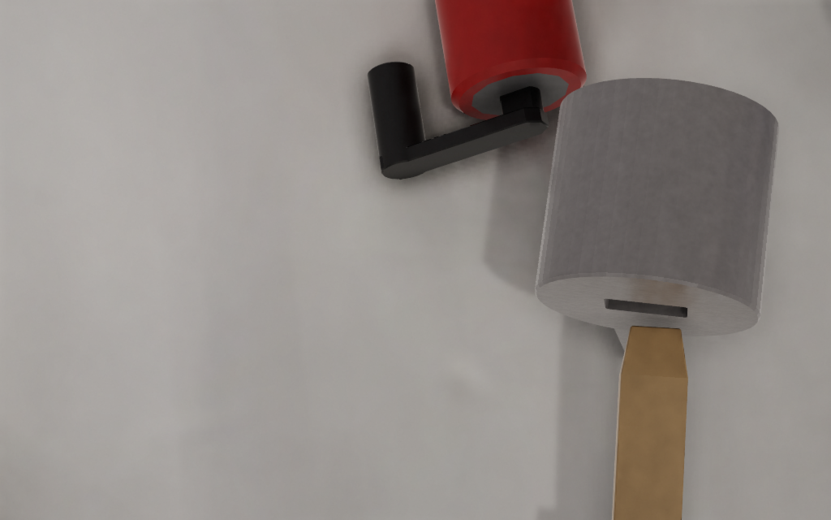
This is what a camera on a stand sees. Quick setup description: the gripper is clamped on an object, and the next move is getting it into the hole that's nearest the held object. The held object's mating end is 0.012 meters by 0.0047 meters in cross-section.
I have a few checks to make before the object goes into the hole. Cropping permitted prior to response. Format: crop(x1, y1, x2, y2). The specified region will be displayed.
crop(430, 160, 790, 520)
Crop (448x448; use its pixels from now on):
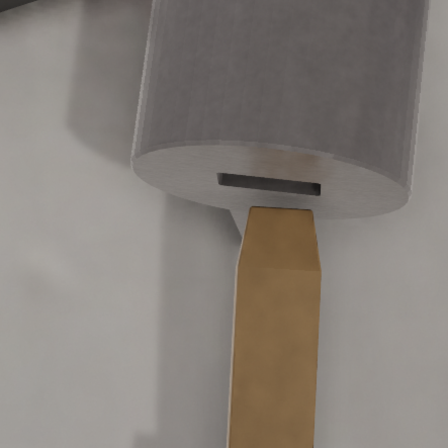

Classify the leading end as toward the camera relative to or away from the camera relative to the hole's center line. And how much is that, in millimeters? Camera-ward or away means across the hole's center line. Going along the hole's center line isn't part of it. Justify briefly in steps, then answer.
Leading end at [281, 208], hole at [268, 184]
Gap along the axis ≈ 2.2 mm
Pushed straight in, it lands at [282, 193]
Its miss has a component of 7.8 px away from the camera
Scale that way ≈ 1.66 px/mm
Offset = 7.8 / 1.66 = 4.7 mm
Answer: 4.7 mm away

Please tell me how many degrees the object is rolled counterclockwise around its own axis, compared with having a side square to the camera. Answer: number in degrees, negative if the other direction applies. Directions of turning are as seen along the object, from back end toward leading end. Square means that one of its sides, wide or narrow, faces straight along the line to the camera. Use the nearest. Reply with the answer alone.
-5

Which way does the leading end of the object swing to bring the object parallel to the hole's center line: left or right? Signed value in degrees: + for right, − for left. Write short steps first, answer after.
Leading end at [281, 208]
30 mm back along its center line: [271, 416]
If it were straight, that would be at [257, 412]
The difference has a component of 14.3 px right
At about 7.12 px/mm, that's 14.3 / 7.12 = 2.0 mm
Its back end leans asin(2.0 / 30) = 4° that way, so its leading end points left
Answer: 4

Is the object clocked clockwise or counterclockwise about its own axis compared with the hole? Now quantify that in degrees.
6° clockwise

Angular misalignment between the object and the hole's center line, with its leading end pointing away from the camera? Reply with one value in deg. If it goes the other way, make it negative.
-8

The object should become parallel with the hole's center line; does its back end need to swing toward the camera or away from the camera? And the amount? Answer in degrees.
8° toward
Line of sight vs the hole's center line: 76°
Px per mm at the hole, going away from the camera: 1.7
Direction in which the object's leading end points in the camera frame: [0.07, -0.99, 0.13]
